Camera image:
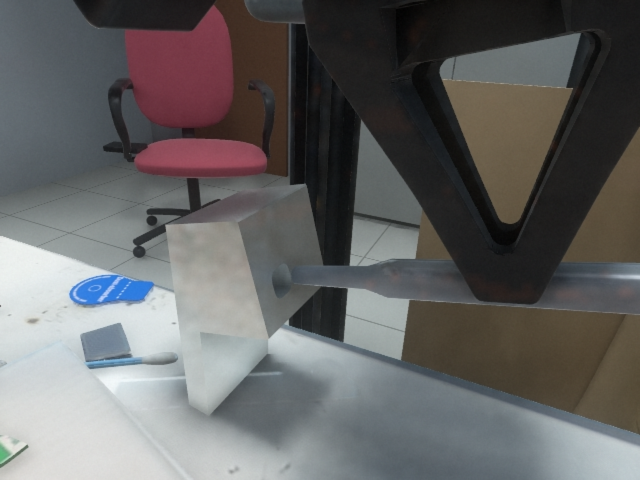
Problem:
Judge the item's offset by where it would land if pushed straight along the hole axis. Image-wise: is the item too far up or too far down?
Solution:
Too far up
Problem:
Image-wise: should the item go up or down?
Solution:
Down
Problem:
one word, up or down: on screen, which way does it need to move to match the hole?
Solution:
down
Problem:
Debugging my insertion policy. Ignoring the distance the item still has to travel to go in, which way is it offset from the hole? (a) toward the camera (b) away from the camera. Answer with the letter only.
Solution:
b
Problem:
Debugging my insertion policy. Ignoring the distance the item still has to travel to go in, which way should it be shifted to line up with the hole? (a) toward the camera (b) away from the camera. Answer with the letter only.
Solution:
a
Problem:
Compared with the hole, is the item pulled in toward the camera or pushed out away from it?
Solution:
Pushed out
